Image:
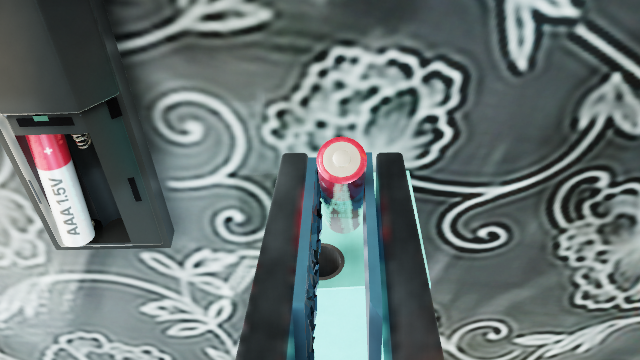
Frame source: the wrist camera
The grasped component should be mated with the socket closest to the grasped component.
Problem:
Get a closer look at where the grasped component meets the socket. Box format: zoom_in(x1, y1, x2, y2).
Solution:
zoom_in(190, 90, 450, 350)
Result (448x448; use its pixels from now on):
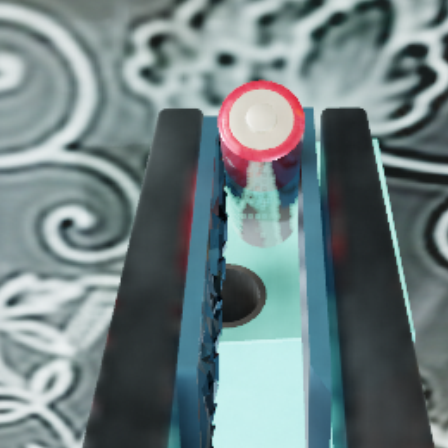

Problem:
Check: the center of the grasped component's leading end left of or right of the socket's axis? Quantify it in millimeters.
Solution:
Right, 6.6 mm

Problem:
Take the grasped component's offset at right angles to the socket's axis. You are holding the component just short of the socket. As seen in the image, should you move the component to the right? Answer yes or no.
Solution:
No

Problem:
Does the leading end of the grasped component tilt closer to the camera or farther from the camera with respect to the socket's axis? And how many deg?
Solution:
Farther, 27 deg

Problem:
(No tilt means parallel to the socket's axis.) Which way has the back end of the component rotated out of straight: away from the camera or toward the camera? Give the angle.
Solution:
Toward the camera, 27°

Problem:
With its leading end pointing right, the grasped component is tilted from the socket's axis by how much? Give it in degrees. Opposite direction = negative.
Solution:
1
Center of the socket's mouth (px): (225, 295)
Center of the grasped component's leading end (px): (264, 216)
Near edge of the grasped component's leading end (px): (265, 248)
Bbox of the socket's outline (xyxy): [192, 268, 259, 322]
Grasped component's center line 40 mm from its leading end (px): (261, 128)
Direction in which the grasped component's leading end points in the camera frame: [0.04, 0.31, 0.95]
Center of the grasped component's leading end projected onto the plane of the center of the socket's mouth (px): (265, 297)
